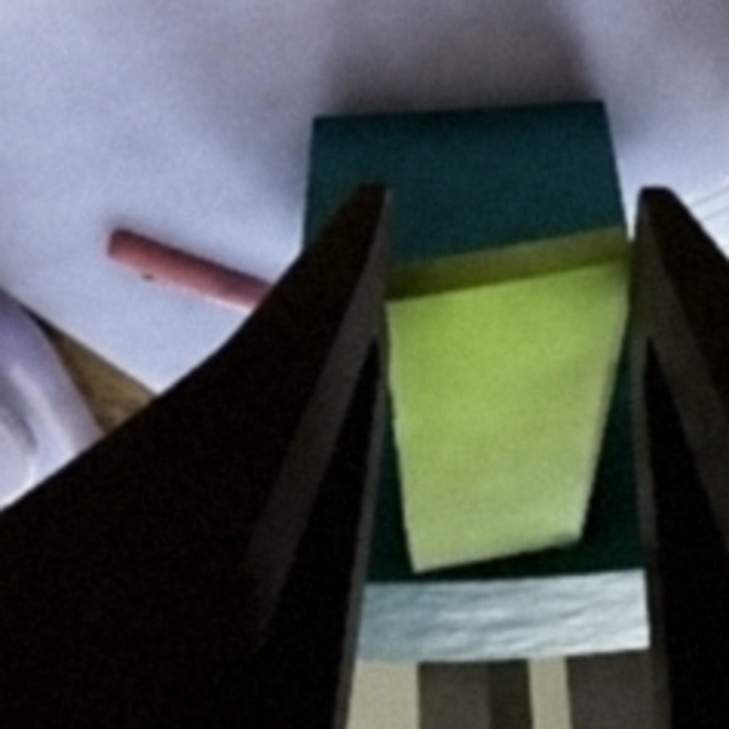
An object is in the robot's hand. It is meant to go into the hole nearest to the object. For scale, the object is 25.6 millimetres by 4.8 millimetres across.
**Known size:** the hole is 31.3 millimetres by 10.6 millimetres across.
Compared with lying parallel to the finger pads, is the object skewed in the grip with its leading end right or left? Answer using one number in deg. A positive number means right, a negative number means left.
0
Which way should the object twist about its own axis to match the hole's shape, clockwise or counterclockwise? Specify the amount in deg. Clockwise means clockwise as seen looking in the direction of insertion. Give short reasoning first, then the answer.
Across its leading end, its midline runs from (410, 558) to (575, 526)
Matched to the hole, that would run from (409, 545) to (578, 538)
So it's rolled about 10° counterclockwise
Final answer: clockwise, 10°
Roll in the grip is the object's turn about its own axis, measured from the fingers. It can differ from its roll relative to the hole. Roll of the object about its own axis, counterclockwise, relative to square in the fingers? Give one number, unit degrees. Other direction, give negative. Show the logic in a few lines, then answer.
Across its leading end, its midline runs from (410, 558) to (575, 526)
Square in the fingers, that would run from (409, 540) to (578, 544)
So it's rolled about 14° counterclockwise
Final answer: 14
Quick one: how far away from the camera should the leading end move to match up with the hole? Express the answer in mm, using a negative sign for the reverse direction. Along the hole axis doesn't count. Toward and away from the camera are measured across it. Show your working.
Leading end at (494, 543), hole at (508, 521)
Gap along the axis ≈ 0.8 mm
Pushed straight in, it lands at (494, 545)
Its miss has a component of 24.3 px toward the camera
Scale that way ≈ 5.67 px/mm
Offset = 24.3 / 5.67 = 4.3 mm
Final answer: 4.3
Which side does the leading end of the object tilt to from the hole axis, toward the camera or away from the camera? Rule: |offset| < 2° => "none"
none
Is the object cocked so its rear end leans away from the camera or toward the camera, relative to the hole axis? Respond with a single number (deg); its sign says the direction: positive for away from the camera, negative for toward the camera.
1
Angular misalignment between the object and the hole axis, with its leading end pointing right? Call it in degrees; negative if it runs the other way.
-1
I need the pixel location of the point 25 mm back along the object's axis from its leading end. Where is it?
(497, 478)
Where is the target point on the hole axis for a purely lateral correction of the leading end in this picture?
(508, 519)
